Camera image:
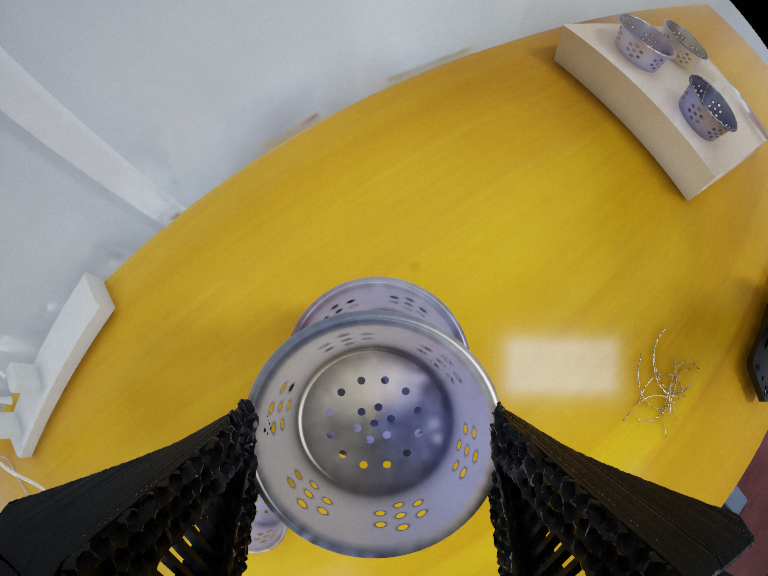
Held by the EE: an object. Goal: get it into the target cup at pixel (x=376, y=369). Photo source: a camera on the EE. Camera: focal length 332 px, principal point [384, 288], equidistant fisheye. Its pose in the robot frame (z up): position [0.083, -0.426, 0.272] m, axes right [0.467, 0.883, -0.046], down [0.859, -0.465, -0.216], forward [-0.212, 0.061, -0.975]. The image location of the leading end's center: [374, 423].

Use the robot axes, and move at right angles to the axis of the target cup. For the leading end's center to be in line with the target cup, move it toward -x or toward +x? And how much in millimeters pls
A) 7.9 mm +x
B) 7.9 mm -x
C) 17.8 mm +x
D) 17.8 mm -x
D

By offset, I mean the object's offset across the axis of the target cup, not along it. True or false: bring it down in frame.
False

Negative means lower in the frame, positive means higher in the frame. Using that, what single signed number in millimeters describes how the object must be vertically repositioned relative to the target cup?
+20.5 mm

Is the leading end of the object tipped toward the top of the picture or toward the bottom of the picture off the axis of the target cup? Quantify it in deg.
down, 1°

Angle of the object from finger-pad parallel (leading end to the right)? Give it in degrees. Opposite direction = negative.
0

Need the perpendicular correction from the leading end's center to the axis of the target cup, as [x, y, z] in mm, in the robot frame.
[-17.8, 10.2, 0.0]

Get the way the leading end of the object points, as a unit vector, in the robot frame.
[-0.01, -0.07, -1.00]

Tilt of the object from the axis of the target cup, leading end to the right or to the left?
left

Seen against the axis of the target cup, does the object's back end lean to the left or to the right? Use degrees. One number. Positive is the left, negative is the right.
-4

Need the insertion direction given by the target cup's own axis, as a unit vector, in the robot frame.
[0.00, 0.00, -1.00]
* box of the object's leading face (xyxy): [296, 345, 452, 495]
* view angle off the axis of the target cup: 4°
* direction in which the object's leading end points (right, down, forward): [-0.02, 0.24, 0.97]
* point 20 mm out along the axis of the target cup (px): [372, 371]

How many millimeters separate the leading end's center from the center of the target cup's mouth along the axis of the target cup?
Can't tell exactly from nearly end-on: probably 0 to 10 mm. A side view would help.
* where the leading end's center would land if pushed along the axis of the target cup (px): [374, 421]
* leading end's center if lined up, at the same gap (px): [376, 369]
